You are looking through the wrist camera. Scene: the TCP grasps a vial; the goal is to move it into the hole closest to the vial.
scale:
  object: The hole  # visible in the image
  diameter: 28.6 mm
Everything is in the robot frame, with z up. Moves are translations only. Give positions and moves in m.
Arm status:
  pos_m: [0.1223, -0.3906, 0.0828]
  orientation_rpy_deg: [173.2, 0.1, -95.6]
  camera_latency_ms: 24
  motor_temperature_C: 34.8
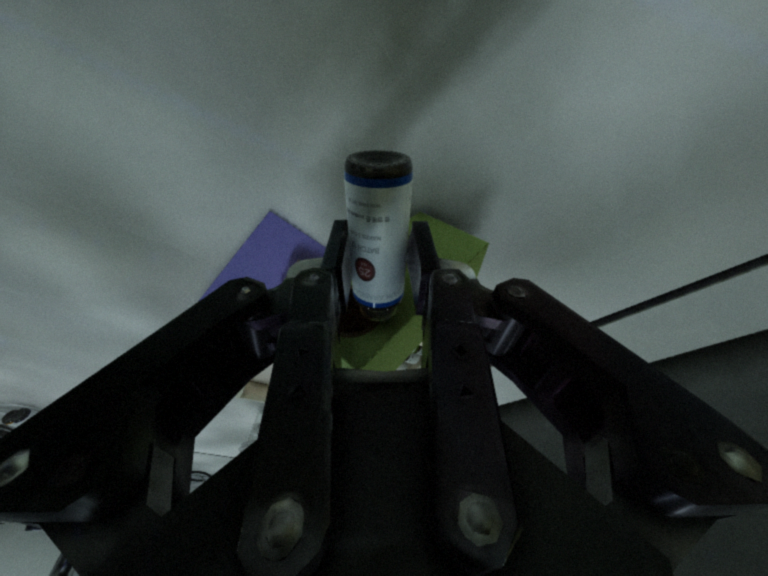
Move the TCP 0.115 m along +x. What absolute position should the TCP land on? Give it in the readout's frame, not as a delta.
[0.2373, -0.3906, 0.0828]
